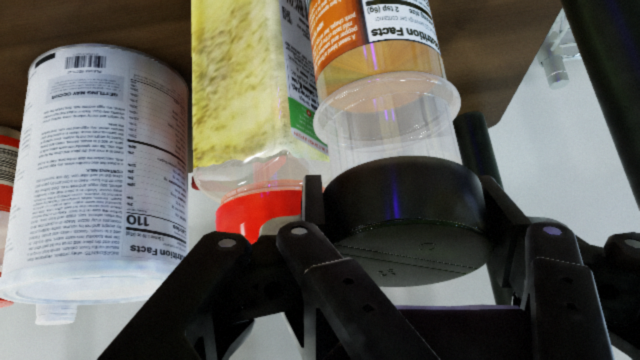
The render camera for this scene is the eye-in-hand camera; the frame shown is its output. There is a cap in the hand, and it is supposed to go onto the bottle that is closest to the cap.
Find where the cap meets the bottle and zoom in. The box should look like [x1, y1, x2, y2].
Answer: [210, 40, 470, 300]
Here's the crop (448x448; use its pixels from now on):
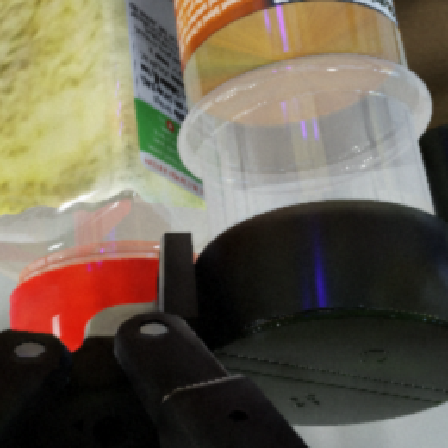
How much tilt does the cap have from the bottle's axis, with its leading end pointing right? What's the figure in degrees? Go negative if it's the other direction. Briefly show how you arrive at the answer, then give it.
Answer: Leading end at [326, 274]
20 mm back along its center line: [336, 367]
If it were straight, that would be at [344, 372]
The difference has a component of 6.7 px left
At about 5.29 px/mm, that's 6.7 / 5.29 = 1.3 mm
Its back end leans asin(1.3 / 20) = 4° that way, so its leading end points right
Final answer: 4
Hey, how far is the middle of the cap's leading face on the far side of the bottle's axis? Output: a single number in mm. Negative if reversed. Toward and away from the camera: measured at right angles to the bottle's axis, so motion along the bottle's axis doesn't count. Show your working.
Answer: Leading end at [326, 274], bottle at [306, 146]
Gap along the axis ≈ 29.0 mm
Pushed straight on, it lands at [304, 147]
Its miss has a component of 0.5 px away from the camera
Scale that way ≈ 2.06 px/mm
Offset = 0.5 / 2.06 = 0.2 mm
Final answer: 0.2
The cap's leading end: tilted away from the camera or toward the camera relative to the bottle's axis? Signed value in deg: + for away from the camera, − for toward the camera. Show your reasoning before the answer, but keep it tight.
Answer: If it were straight, the cap would be seen about 73° from end-on
It's seen about 61° from end-on
Its back end leans 73 - 61 = 12° toward the camera, so its leading end points away from the camera
Final answer: 12
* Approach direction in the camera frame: [-0.11, -0.93, 0.36]
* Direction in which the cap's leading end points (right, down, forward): [0.00, -0.85, 0.52]
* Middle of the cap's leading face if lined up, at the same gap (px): [329, 274]
